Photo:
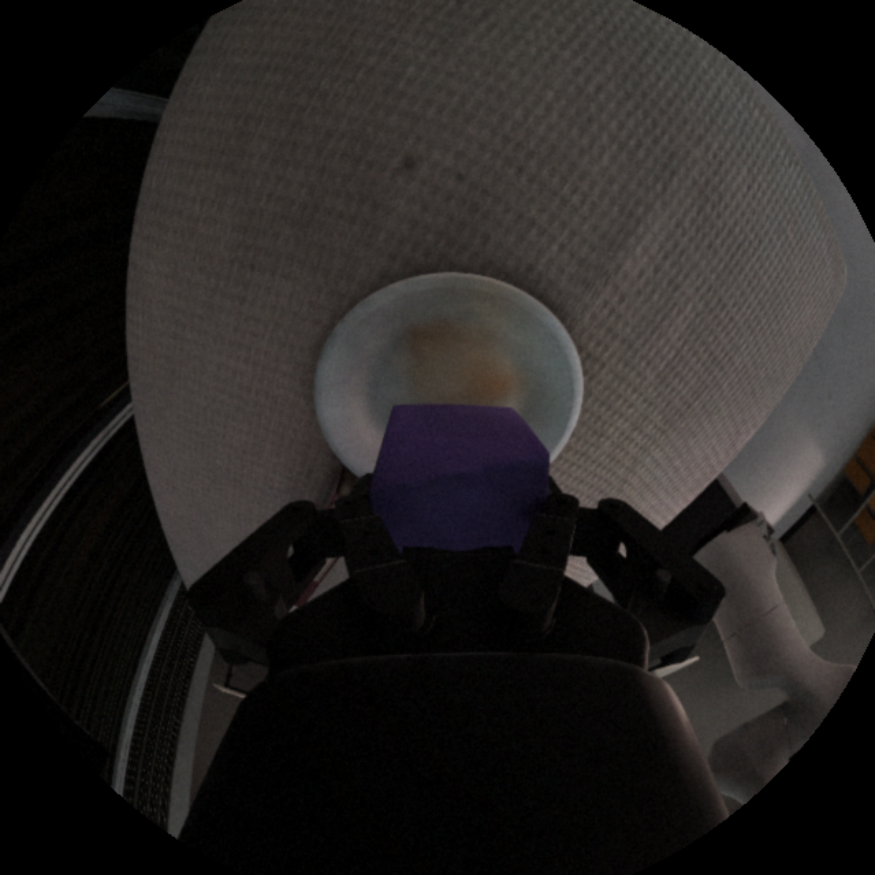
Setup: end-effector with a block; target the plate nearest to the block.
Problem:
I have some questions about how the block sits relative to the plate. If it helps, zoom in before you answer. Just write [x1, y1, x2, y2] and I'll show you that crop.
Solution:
[200, 180, 660, 640]
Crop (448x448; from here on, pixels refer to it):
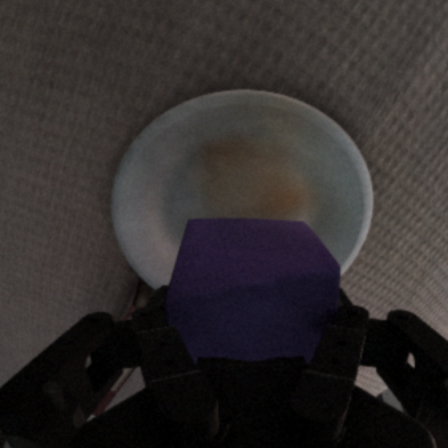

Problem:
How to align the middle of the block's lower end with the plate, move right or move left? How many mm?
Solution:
1.3 mm left

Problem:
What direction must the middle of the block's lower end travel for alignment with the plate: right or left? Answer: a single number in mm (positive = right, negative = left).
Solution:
-1.3

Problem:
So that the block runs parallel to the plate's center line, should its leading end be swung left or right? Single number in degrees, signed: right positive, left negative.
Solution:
-1

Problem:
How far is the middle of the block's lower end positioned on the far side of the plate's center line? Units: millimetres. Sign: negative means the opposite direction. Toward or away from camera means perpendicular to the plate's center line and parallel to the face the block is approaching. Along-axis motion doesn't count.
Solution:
10.1

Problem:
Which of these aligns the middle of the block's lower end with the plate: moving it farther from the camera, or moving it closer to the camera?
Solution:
Closer

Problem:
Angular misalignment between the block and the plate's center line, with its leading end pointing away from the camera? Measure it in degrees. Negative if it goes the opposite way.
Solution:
6

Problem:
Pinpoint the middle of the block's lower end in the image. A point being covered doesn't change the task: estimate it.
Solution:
(244, 270)

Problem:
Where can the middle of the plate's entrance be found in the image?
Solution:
(239, 229)

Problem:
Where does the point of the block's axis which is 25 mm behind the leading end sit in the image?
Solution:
(245, 298)

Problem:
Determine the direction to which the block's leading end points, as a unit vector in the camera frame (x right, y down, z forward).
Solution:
[0.01, -0.52, 0.85]

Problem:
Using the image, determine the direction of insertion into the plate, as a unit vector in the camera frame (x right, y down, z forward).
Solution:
[-0.01, -0.61, 0.79]

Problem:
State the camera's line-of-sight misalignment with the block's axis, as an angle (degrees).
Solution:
35

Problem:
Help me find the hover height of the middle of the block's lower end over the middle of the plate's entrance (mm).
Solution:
28.7

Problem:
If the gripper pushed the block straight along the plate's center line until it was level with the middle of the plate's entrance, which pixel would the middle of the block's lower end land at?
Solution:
(242, 241)

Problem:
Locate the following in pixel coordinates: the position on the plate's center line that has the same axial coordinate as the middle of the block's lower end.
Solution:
(241, 257)
